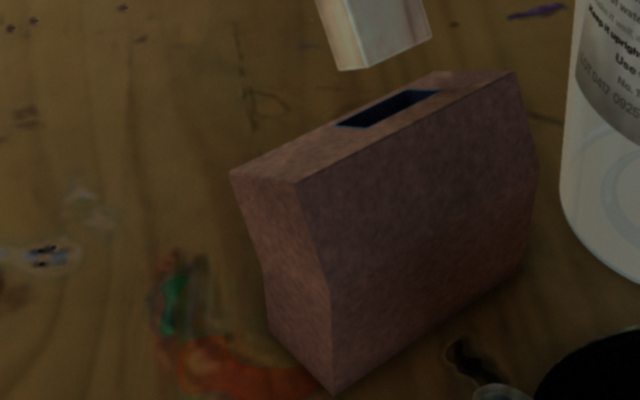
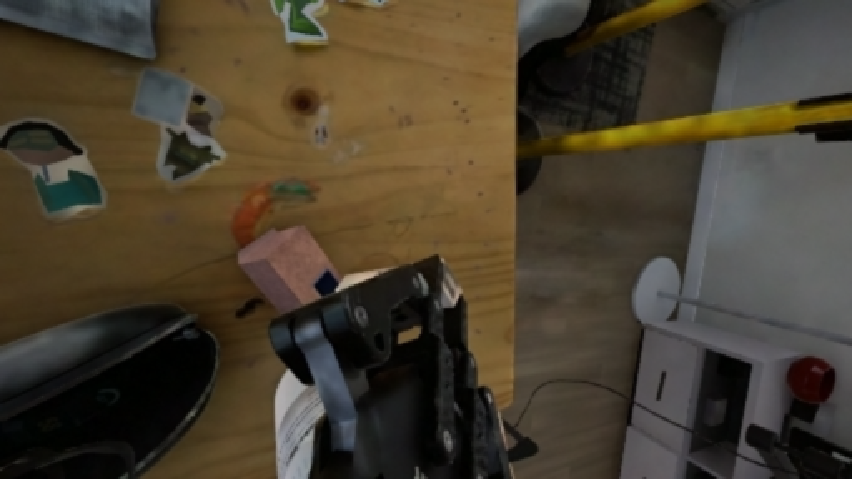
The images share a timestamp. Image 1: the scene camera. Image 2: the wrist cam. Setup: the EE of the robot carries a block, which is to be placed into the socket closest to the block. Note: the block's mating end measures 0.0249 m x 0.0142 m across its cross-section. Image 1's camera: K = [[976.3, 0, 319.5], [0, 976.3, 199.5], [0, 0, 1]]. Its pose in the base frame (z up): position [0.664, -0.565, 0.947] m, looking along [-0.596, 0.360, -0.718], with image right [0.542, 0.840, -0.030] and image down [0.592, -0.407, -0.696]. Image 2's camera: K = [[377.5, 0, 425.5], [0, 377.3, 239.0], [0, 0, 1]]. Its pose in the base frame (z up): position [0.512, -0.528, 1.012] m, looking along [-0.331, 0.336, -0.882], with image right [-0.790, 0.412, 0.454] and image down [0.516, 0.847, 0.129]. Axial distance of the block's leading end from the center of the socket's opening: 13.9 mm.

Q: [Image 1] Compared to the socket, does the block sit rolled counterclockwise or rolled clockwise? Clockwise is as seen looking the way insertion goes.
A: Counterclockwise

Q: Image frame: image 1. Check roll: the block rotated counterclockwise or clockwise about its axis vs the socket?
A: Counterclockwise

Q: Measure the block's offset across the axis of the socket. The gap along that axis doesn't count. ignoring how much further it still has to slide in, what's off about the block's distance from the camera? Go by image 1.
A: it's too far

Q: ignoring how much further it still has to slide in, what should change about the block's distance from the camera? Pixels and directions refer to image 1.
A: make it closer

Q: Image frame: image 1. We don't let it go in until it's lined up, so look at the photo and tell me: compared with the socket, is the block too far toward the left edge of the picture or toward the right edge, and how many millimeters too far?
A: Toward the right edge, 4.0 mm

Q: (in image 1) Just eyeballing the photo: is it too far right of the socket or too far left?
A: It's too far right.

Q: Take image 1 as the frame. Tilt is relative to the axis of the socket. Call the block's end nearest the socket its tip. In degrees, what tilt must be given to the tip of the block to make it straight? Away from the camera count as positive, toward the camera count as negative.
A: +2°

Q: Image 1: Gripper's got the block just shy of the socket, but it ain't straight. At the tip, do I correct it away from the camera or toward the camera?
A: Away
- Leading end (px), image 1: (385, 54)
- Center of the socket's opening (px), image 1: (387, 108)
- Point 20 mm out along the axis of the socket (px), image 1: (366, 40)
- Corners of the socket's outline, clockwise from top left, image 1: (334, 125), (405, 90), (439, 91), (366, 127)
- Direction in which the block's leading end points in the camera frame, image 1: [0.32, 0.91, 0.27]
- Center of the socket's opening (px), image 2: (332, 292)
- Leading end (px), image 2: (351, 296)
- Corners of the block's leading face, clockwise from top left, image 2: (345, 274), (366, 301), (356, 317), (334, 290)
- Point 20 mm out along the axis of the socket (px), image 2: (353, 290)
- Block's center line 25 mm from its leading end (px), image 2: (380, 292)
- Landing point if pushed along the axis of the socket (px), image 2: (336, 297)
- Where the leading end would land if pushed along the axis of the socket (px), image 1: (399, 101)

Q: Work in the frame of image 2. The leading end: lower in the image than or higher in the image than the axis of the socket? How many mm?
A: Lower, 3.7 mm
